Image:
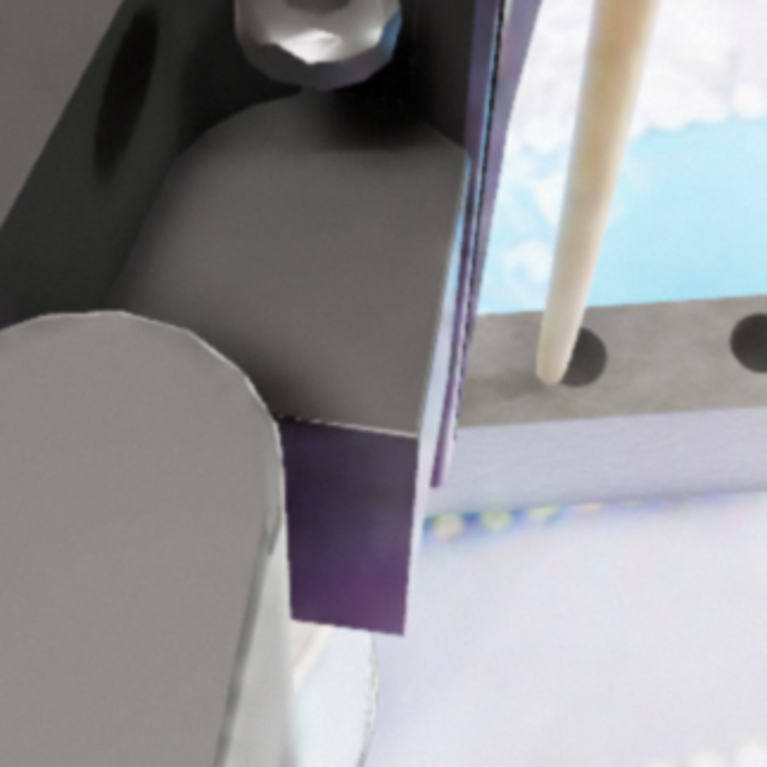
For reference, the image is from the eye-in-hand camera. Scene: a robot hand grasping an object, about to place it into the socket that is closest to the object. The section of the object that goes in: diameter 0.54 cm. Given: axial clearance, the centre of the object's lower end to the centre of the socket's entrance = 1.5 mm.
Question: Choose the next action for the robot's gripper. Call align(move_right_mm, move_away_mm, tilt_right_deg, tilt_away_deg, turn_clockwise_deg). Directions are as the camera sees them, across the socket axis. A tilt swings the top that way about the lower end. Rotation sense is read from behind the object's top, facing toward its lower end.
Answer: align(3.4, 4.7, 0, 6, 0)
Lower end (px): x=549, y=374
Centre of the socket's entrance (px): x=574, y=356
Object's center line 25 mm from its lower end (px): x=557, y=330
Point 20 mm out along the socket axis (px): x=586, y=309
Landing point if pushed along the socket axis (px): x=548, y=377
